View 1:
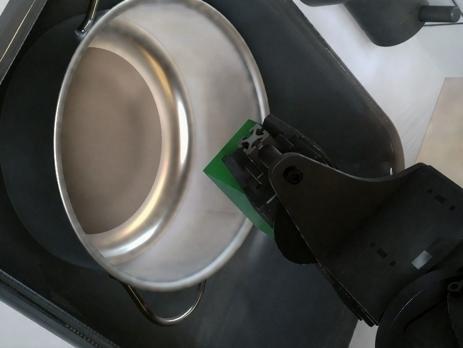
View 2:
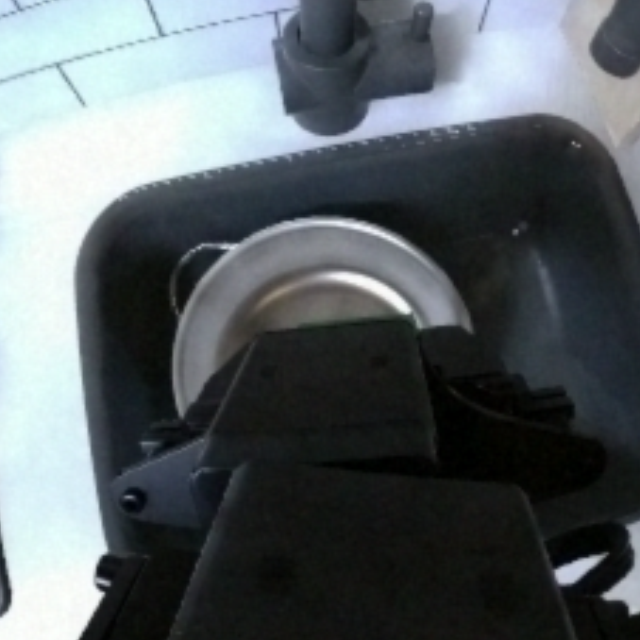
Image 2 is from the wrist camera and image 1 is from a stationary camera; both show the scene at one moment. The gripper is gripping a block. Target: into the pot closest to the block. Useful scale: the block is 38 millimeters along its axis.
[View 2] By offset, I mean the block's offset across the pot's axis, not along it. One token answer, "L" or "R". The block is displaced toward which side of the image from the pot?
R

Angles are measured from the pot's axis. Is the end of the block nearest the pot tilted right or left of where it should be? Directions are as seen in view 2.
right

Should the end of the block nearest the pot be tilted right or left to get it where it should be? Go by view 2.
left

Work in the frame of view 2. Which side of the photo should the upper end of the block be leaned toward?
The right.

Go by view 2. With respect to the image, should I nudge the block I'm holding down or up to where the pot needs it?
up

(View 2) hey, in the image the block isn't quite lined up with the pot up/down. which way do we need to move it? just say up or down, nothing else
up

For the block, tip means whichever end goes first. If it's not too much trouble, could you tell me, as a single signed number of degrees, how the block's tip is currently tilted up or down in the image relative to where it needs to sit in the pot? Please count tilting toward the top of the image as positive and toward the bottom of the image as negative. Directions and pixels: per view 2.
+21°

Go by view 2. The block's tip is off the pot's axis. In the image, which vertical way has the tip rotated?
Up
